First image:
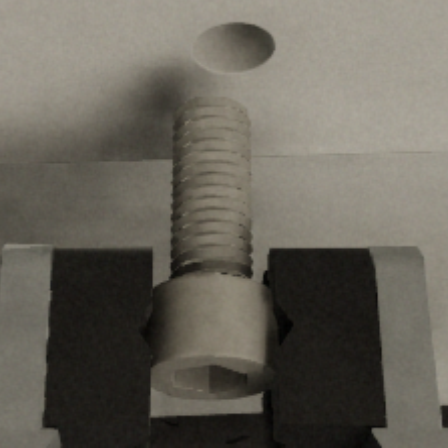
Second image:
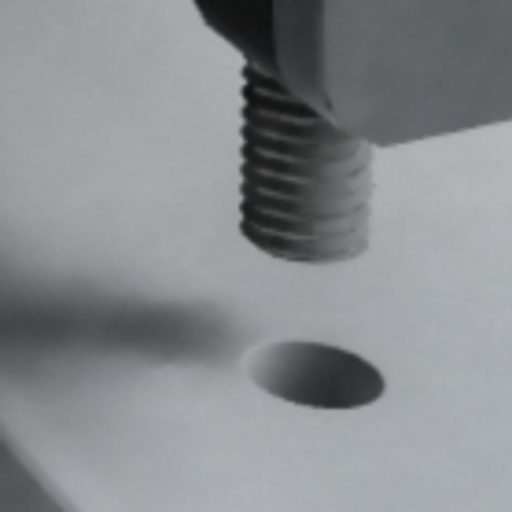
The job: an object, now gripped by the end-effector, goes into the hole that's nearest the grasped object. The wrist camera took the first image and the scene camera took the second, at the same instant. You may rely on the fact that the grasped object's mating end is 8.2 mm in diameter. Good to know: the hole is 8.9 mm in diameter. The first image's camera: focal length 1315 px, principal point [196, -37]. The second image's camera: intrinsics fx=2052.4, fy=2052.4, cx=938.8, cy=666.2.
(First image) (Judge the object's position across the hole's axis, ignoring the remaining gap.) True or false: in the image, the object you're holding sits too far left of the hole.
True

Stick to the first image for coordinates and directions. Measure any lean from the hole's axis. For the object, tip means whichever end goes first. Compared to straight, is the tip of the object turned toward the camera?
Yes

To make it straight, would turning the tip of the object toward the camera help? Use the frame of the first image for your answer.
No

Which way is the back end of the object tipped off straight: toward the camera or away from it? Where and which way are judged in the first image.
The back end is tipped away from the camera.

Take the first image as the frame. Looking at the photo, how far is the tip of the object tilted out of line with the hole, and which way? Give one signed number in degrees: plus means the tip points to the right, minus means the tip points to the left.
4.0°
